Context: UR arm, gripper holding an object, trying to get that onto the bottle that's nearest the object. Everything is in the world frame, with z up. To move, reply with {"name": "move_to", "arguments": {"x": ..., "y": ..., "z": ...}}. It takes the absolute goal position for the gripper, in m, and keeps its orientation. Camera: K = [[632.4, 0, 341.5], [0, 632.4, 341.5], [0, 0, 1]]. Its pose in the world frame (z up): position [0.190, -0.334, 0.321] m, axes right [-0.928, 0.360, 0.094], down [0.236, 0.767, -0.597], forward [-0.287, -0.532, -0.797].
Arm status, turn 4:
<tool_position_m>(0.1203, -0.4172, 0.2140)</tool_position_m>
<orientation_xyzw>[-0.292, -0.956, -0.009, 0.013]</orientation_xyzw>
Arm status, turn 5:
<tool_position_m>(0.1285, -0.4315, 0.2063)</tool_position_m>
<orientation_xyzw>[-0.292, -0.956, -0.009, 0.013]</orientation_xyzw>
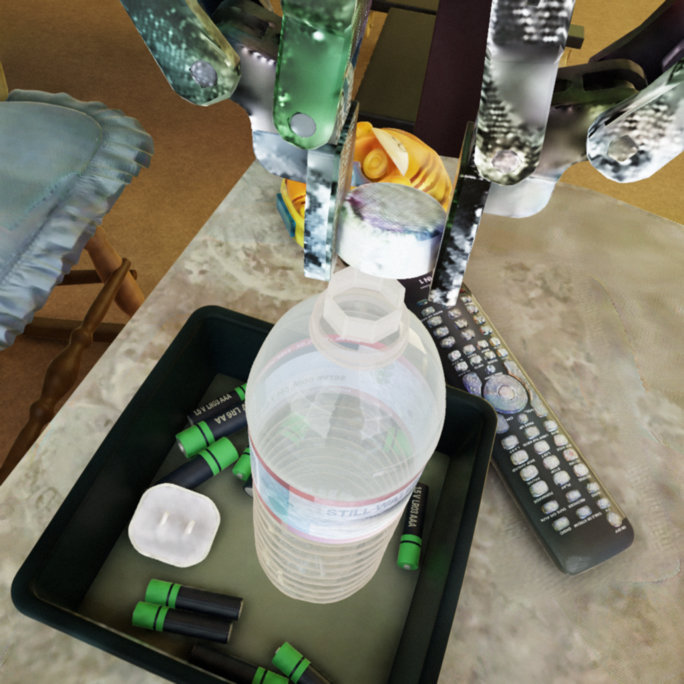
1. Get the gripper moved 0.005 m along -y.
{"name": "move_to", "arguments": {"x": 0.1285, "y": -0.4365, "z": 0.2063}}
